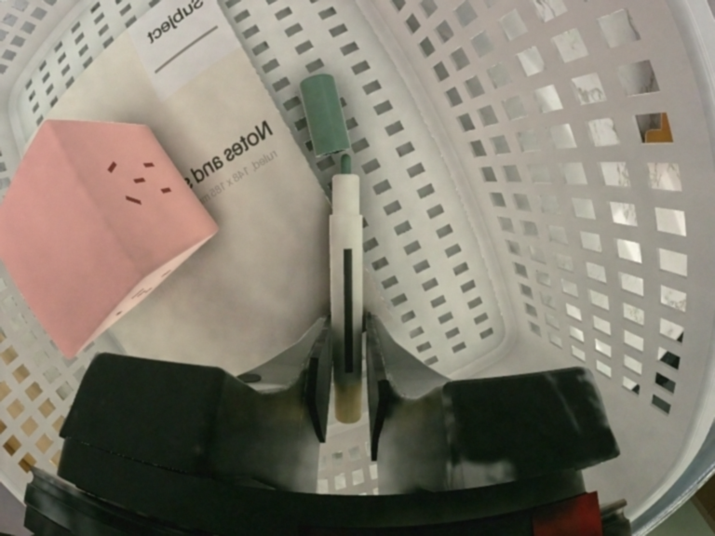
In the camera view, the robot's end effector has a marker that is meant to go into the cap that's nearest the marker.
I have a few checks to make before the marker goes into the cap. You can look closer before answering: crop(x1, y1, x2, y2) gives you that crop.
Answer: crop(300, 120, 420, 240)
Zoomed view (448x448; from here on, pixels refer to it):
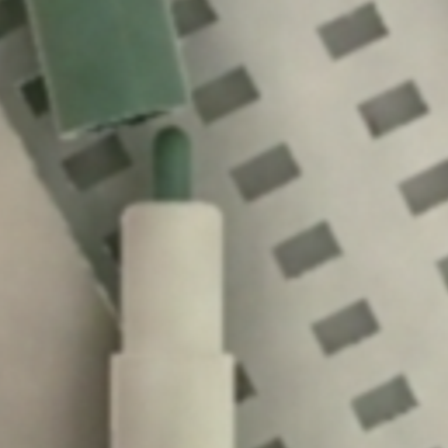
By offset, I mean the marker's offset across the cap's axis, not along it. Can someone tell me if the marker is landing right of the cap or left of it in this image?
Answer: It's landing right of it.
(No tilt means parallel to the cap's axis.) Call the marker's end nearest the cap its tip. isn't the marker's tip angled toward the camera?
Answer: no
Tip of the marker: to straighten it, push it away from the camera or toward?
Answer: Toward
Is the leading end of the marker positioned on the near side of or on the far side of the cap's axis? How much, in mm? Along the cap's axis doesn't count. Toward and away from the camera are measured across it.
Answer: Can't tell exactly from this view: somewhere between 4 mm to the near side and 15 mm to the far side. I'd look again from closer, or from another side.
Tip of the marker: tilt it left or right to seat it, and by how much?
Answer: Left by 13°
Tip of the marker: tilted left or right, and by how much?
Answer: Right by 13°
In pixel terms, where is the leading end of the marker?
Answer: (172, 126)
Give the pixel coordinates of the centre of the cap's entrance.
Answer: (125, 121)
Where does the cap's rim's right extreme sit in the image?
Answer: (175, 110)
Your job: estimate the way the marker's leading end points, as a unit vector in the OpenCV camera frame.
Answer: [0.00, -0.98, -0.19]
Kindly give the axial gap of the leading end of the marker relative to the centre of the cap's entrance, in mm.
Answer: 2 mm
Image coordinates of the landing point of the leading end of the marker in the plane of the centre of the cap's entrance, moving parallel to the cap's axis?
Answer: (168, 111)
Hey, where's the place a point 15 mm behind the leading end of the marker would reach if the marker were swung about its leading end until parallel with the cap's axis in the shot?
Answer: (205, 270)
